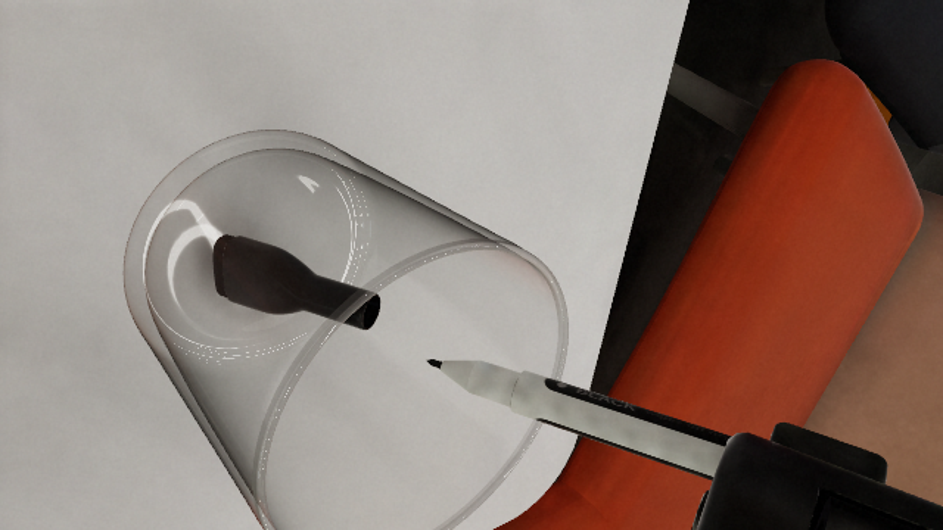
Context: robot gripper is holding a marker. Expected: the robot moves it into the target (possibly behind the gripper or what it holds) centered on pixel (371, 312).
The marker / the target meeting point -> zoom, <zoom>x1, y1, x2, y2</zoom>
<zoom>310, 210, 550, 450</zoom>
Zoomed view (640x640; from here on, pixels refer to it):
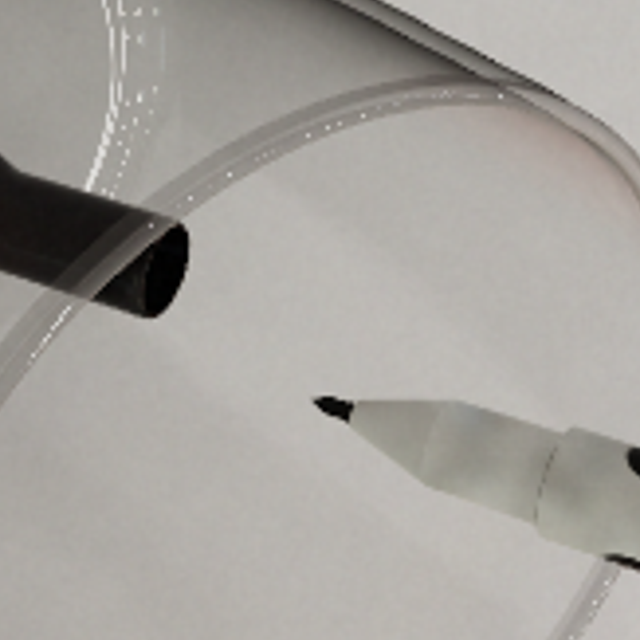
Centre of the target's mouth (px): (165, 270)
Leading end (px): (309, 399)
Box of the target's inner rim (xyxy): [143, 227, 187, 313]
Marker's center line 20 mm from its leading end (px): (500, 462)
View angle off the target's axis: 67°
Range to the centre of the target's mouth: 18.9 cm
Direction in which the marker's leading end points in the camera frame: [-0.90, -0.24, 0.35]
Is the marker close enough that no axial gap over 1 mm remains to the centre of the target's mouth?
No
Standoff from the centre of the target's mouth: 17 mm
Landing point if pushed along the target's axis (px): (150, 347)
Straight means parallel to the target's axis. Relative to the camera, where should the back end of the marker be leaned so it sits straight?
Away from the camera
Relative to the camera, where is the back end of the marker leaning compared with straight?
Toward the camera
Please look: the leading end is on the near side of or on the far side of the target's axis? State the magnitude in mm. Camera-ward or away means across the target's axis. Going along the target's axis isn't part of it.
2 mm to the far side
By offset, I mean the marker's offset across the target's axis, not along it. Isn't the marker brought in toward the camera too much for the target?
No
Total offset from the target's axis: 8 mm
